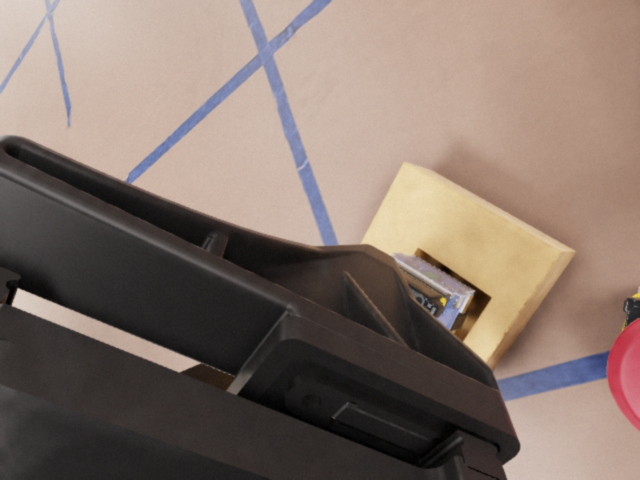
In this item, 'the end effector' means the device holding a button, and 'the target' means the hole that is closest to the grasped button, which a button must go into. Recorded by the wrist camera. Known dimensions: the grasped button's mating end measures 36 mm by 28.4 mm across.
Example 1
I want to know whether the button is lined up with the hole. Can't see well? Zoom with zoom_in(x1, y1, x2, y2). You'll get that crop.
zoom_in(330, 200, 540, 410)
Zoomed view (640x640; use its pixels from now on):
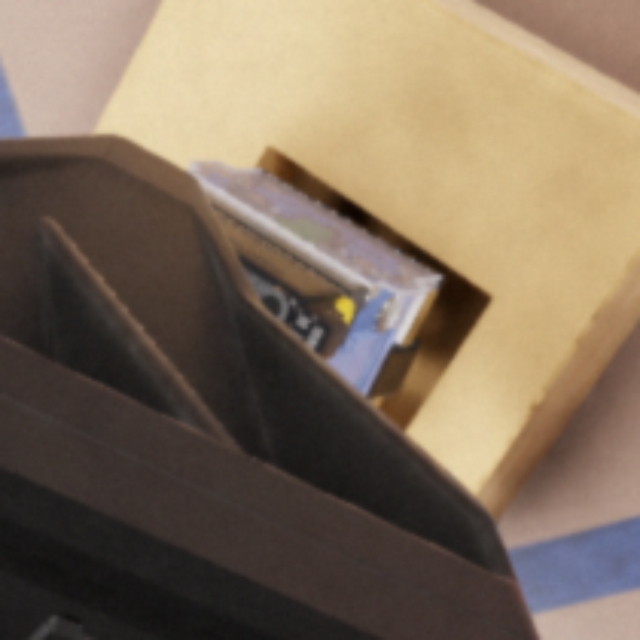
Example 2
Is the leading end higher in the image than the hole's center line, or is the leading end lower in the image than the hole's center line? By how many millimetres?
0.5 mm higher
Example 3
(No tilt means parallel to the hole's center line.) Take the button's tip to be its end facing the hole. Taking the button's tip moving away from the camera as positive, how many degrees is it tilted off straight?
-4°
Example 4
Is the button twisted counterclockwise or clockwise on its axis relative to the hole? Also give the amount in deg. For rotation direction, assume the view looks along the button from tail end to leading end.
5° counterclockwise
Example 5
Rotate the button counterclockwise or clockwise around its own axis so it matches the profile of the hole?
Clockwise
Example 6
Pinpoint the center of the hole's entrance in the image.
(320, 307)
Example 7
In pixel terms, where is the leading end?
(310, 305)
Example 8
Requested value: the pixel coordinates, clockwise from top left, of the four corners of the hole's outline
(268, 143), (493, 297), (374, 478), (169, 315)
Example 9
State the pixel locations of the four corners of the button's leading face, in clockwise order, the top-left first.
(257, 163), (455, 281), (366, 456), (183, 326)
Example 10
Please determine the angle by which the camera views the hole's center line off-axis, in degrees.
24
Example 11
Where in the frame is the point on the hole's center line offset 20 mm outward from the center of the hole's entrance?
(258, 319)
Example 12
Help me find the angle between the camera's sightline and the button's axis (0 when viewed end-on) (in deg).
29
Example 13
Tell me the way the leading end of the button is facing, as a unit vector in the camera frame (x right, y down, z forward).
[0.66, 0.02, 0.75]
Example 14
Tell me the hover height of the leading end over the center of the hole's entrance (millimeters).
2.0
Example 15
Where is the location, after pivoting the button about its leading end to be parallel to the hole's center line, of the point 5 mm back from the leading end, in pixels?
(295, 308)
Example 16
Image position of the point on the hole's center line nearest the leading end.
(314, 308)
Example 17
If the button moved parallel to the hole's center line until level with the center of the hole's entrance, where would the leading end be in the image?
(316, 304)
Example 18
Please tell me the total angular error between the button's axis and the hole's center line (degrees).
4
